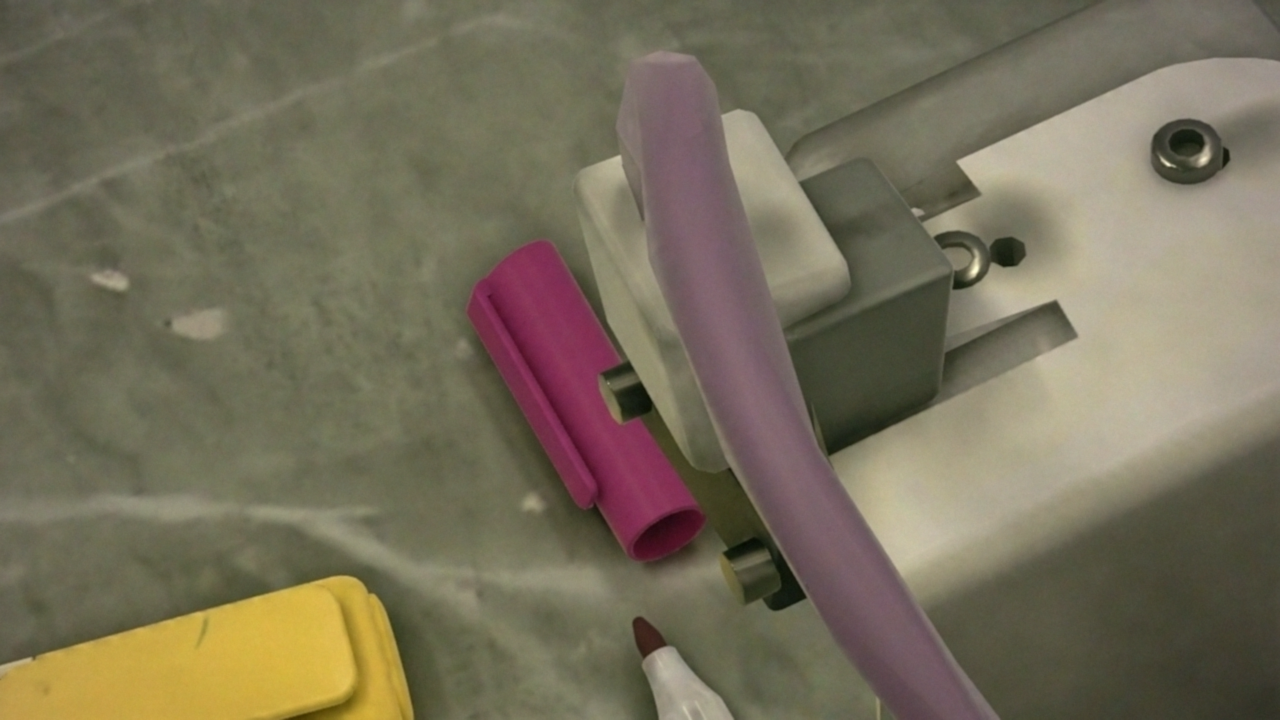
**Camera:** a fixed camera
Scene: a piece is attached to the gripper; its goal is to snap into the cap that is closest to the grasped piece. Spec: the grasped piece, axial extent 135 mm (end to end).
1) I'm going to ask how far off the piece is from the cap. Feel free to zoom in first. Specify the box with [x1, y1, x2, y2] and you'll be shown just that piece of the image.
[460, 400, 780, 720]
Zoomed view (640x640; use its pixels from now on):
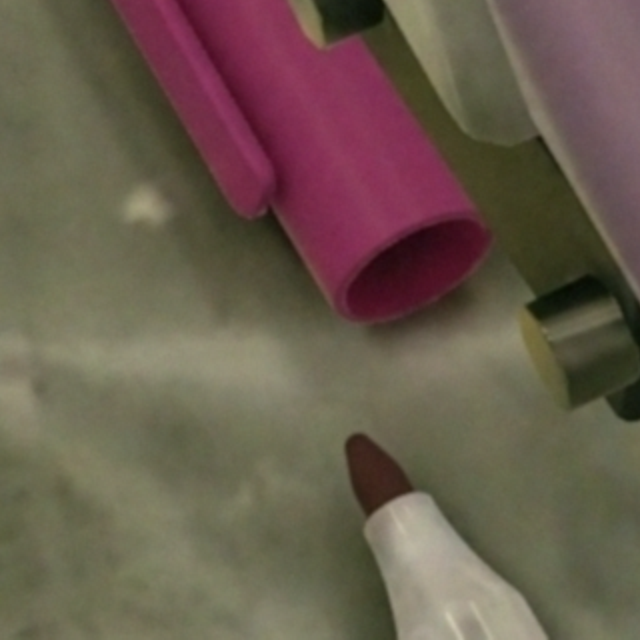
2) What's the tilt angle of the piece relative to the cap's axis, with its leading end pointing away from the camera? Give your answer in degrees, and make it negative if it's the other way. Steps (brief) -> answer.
If it were straight, the piece would be seen about 66° from end-on
It's seen about 67° from end-on
Its rear end leans 67 - 66 = 1° away from the camera, so its leading end points towards the camera
Final answer: -1
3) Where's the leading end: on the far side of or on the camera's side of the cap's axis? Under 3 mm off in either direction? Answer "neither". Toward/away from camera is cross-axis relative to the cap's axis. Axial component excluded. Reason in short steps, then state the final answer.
Leading end at x=352, y=435, cap at x=416, y=268
Gap along the axis ≈ 8.1 mm
Pushed straight in, it lands at x=288, y=325
Its miss has a component of 14.7 px towards the camera
Scale that way ≈ 7.12 px/mm
Offset = 14.7 / 7.12 = 2.1 mm
Final answer: neither
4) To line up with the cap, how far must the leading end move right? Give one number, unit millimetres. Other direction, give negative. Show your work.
Leading end at x=352, y=435, cap at x=416, y=268
Gap along the axis ≈ 8.1 mm
Pushed straight in, it lands at x=288, y=325
Its miss has a component of 138.7 px left
Scale that way ≈ 17.05 px/mm
Offset = 138.7 / 17.05 = 8.1 mm
Final answer: 8.1
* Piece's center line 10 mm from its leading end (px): x=431, y=575
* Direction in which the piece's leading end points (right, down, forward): [-0.46, -0.77, 0.44]
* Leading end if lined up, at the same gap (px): x=480, y=377
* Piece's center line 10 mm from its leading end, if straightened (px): x=431, y=574
